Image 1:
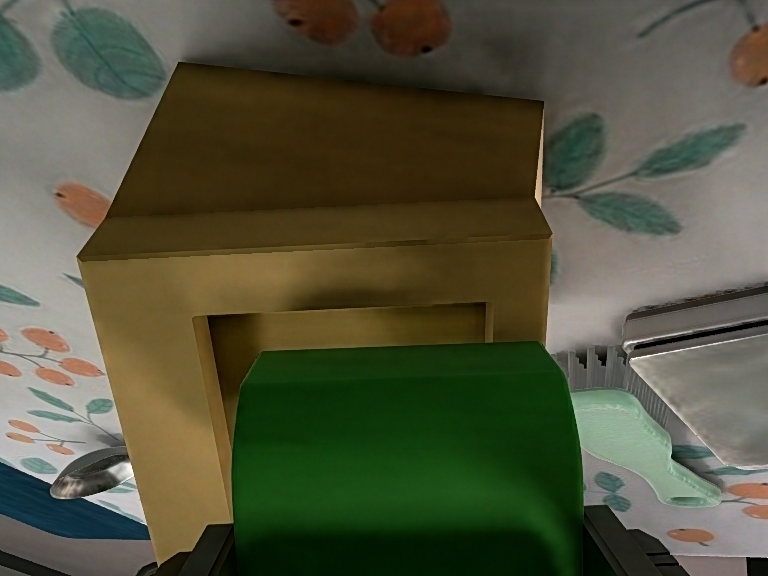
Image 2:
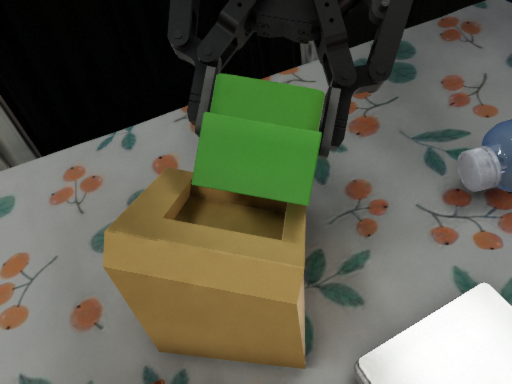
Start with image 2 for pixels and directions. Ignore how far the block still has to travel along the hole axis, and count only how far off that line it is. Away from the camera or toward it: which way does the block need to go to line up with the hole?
away

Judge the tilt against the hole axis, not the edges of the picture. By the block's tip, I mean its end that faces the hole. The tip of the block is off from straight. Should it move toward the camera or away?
away

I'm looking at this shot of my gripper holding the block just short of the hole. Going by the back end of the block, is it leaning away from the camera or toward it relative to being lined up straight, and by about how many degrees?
Away from the camera, 18.3°

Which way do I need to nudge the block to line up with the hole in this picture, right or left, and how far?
Left, 11.4 mm
